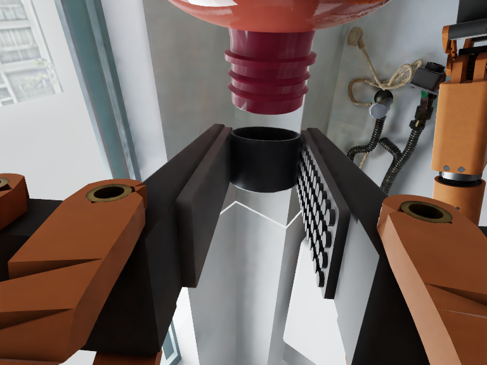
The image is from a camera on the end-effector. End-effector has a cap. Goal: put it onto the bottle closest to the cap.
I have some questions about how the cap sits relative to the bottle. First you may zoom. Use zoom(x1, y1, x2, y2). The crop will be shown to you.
zoom(200, 80, 340, 220)
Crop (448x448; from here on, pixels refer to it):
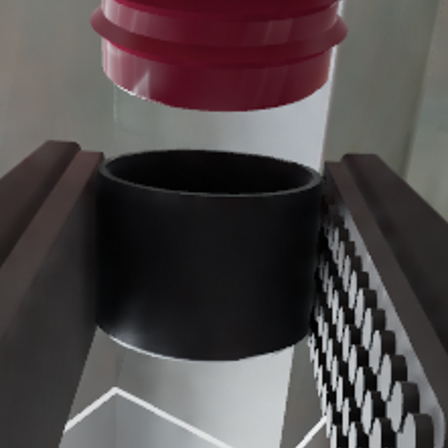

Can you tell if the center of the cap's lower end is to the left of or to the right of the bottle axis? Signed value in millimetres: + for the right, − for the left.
0

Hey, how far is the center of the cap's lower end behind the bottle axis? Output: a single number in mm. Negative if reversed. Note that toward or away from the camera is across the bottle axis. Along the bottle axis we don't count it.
7

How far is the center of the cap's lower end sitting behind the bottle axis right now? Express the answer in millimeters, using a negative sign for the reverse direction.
7

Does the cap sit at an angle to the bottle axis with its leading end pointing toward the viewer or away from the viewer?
away

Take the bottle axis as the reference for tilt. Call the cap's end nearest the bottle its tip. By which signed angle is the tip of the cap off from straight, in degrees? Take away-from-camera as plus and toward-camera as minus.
+13°
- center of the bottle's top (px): [215, 72]
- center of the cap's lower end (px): [209, 170]
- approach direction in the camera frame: [0.02, -0.82, -0.57]
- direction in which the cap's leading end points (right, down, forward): [0.03, -0.93, -0.37]
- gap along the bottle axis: 14 mm
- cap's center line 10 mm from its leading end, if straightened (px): [204, 247]
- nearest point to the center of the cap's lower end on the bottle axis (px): [206, 197]
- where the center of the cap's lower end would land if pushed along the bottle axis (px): [217, 49]
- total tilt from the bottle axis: 13 degrees
